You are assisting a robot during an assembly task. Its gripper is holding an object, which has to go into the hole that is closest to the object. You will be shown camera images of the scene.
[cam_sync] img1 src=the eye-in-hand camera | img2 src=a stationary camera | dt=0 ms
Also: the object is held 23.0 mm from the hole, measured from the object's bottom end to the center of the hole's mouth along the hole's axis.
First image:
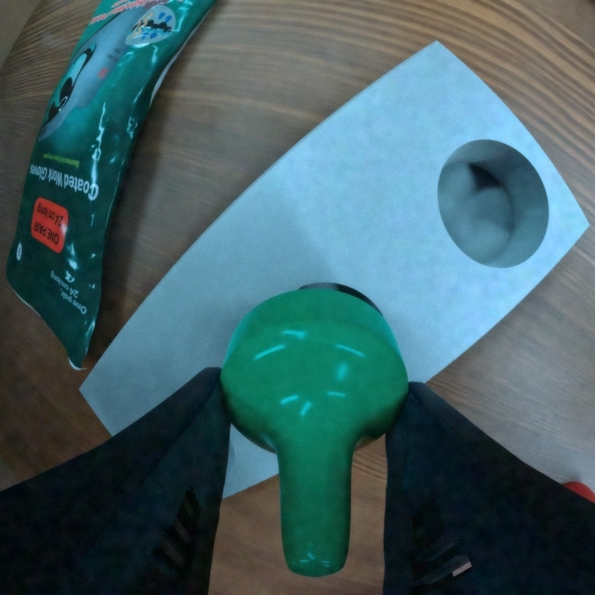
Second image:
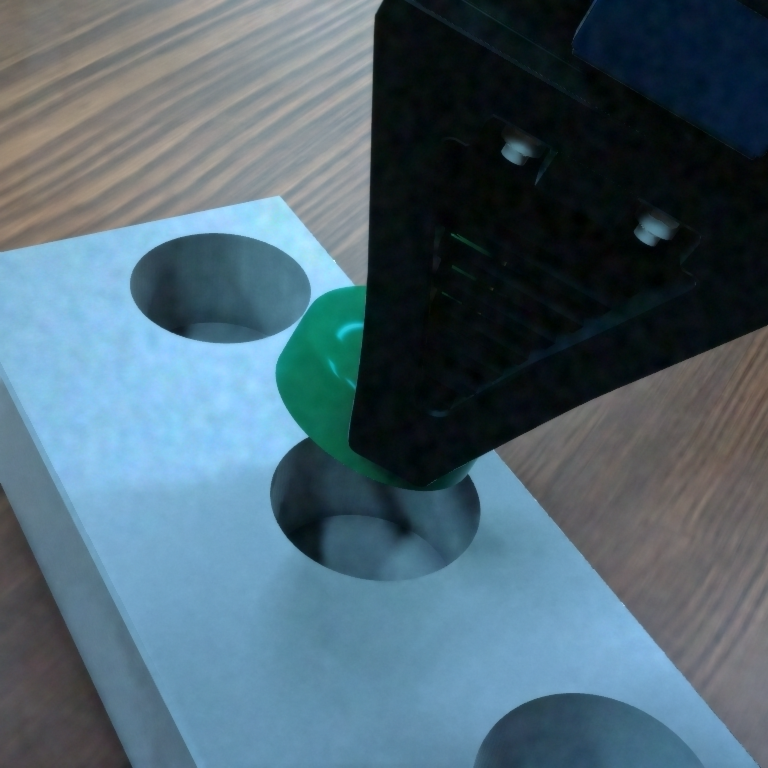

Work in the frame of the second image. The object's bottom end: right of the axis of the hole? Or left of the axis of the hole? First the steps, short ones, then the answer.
Leading end at (376, 410), hole at (376, 497)
Gap along the axis ≈ 23.0 mm
Pushed straight in, it lands at (361, 495)
Its miss has a component of 14.7 px left
Scale that way ≈ 5.07 px/mm
Offset = 14.7 / 5.07 = 2.9 mm
Final answer: Left
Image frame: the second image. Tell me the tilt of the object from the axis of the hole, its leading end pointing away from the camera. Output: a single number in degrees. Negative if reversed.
-8
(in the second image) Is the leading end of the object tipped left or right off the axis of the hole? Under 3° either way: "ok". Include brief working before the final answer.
Leading end at (376, 410)
20 mm back along its center line: (427, 330)
If it were straight, that would be at (390, 327)
The difference has a component of 37.0 px right
At about 5.7 px/mm, that's 37.0 / 5.7 = 6.5 mm
Its tail end leans asin(6.5 / 20) = 19° that way, so its leading end points left
Final answer: Left
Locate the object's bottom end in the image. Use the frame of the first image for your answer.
(313, 365)
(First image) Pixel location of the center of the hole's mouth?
(324, 348)
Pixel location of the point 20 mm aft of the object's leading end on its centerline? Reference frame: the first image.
(314, 430)
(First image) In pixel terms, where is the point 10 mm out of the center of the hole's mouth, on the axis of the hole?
(321, 359)
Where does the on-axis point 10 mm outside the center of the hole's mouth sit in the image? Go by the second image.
(382, 462)
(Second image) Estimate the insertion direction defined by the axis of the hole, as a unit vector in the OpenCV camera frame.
[-0.13, 0.74, 0.66]
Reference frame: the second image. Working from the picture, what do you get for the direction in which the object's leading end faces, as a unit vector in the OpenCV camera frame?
[-0.46, 0.72, 0.52]
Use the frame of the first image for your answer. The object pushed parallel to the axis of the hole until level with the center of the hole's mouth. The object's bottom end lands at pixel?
(323, 339)
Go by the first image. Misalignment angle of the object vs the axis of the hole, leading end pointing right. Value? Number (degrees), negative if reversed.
-14
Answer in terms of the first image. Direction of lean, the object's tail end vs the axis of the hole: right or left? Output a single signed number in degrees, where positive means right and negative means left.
14
